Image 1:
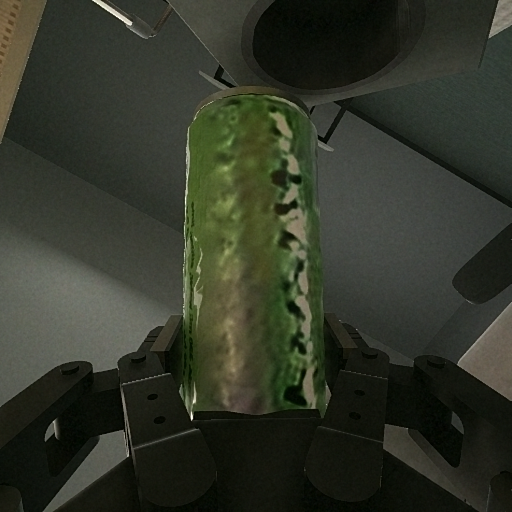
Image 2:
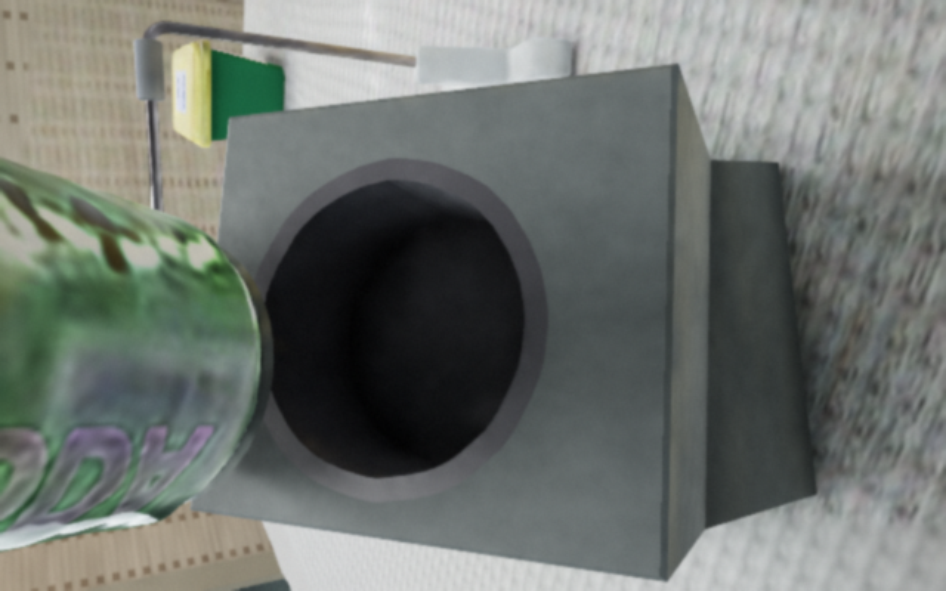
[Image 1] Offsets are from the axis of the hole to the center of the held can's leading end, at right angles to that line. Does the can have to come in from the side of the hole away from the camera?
Yes
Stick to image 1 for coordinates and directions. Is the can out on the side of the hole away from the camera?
Yes
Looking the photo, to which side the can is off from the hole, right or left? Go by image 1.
Left
